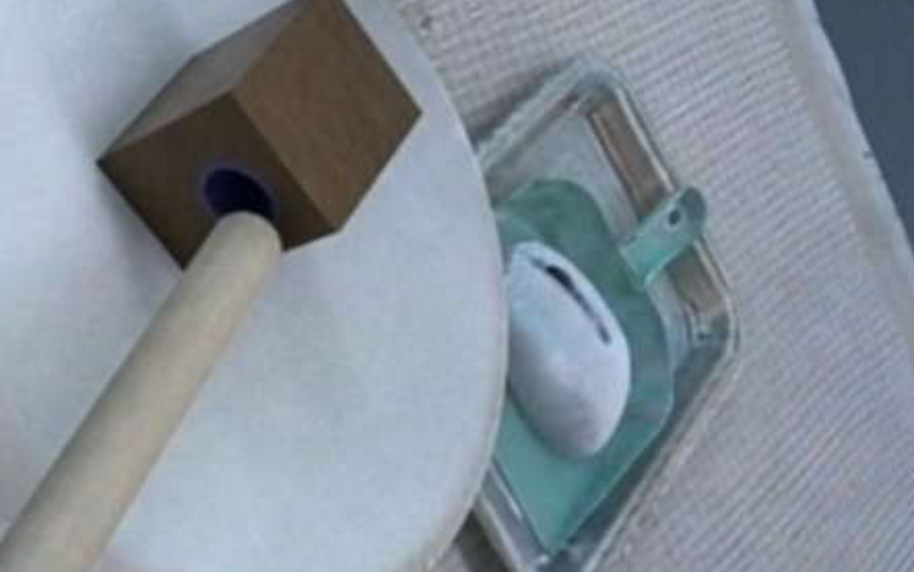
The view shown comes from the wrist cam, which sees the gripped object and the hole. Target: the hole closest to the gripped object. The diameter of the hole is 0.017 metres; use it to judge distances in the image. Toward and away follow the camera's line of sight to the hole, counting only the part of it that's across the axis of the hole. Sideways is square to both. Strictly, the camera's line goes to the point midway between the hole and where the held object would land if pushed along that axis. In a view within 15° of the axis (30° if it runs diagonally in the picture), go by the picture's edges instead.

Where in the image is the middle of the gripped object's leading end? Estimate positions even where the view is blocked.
(251, 238)
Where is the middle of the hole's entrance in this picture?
(238, 200)
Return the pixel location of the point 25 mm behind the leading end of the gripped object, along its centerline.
(206, 307)
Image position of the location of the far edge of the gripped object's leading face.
(235, 257)
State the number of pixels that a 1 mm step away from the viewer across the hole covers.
3.0
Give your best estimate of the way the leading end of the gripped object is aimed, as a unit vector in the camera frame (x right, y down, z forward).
[0.41, -0.63, 0.66]
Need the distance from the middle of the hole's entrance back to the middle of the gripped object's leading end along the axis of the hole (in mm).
5.1 mm
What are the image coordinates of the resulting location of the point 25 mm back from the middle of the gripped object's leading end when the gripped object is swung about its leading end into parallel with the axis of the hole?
(195, 311)
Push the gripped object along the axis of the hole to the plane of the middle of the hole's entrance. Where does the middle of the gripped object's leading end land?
(261, 224)
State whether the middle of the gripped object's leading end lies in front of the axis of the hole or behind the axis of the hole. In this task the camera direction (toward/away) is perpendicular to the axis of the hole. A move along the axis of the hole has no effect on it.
behind
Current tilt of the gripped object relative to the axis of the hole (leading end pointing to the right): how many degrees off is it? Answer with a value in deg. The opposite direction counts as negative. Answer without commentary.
-3
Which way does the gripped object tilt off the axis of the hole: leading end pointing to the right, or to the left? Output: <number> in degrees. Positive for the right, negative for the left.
-3
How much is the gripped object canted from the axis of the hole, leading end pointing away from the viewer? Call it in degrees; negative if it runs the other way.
7
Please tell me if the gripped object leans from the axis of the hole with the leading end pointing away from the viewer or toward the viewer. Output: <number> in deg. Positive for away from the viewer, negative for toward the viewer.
7
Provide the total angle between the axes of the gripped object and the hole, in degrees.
8 degrees
